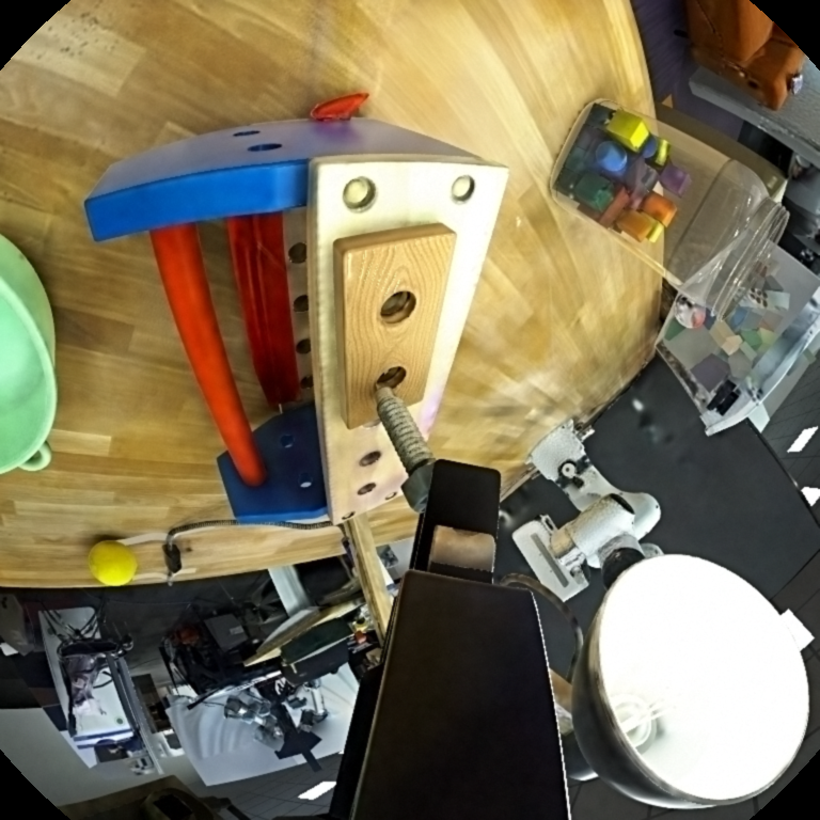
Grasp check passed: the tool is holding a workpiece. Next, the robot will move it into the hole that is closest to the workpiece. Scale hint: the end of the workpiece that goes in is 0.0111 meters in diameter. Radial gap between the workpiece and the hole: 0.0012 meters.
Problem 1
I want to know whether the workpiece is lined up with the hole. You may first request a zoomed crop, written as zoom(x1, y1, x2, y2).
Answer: zoom(320, 330, 470, 480)
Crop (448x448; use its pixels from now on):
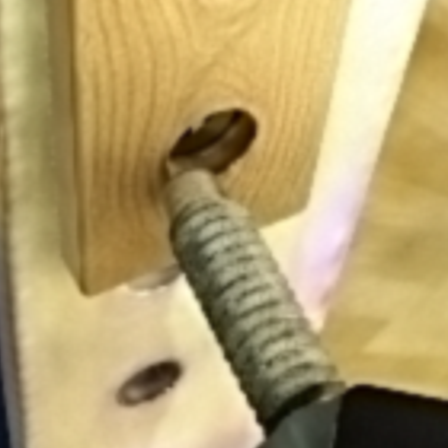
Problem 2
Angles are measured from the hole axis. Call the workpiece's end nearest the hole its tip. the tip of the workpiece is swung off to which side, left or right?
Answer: right
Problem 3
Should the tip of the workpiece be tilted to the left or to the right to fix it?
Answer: The tip should be tilted to the left.
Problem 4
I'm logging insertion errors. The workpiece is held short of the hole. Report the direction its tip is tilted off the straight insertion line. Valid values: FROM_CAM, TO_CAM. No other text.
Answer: FROM_CAM
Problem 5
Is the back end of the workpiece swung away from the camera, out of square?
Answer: No
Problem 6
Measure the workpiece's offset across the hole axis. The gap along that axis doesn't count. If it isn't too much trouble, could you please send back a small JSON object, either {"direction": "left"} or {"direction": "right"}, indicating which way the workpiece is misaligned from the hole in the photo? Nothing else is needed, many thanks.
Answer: {"direction": "left"}
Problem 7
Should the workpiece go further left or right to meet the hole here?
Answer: right
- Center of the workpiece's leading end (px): (187, 187)
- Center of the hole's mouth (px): (212, 147)
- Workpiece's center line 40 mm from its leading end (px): (313, 426)
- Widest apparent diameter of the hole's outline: 99 px
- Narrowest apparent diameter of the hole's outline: 55 px
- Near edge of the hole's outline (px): (196, 123)
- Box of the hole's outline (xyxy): [168, 110, 255, 182]
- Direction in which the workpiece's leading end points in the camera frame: [-0.41, -0.72, 0.56]
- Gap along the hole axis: 2.9 mm
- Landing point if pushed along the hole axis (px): (177, 172)
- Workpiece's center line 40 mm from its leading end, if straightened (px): (346, 419)
